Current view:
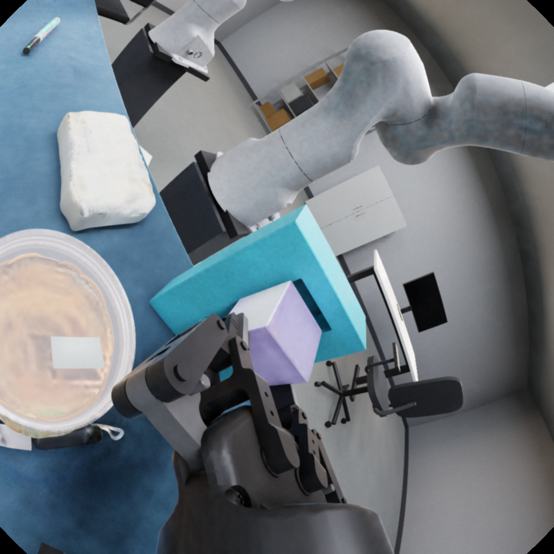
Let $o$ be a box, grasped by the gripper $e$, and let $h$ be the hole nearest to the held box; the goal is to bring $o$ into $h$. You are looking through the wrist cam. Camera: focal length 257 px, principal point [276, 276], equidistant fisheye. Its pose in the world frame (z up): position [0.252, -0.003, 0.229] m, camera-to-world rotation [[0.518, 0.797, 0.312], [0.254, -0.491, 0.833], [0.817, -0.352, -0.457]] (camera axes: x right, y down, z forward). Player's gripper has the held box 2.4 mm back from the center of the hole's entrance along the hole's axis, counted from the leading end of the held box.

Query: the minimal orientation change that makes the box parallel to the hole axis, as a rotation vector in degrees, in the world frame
[-4, 0, 0]
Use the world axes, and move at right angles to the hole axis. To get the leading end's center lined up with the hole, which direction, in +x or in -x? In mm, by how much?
+x, 4.4 mm
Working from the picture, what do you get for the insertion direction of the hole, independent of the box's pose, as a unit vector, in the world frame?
[0.00, 1.00, 0.00]
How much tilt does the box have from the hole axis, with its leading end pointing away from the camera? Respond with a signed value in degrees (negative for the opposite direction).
-3
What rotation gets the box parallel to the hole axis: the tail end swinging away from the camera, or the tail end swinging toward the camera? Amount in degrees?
Toward, 3°
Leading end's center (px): [280, 314]
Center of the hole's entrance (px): [289, 315]
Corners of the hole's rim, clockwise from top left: [246, 300], [301, 278], [332, 329], [279, 344]
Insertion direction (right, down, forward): [0.25, -0.49, 0.83]
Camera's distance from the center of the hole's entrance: 20.4 cm
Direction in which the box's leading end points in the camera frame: [0.31, -0.51, 0.80]
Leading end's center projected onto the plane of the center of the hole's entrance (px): [281, 312]
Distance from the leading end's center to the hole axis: 6.5 mm
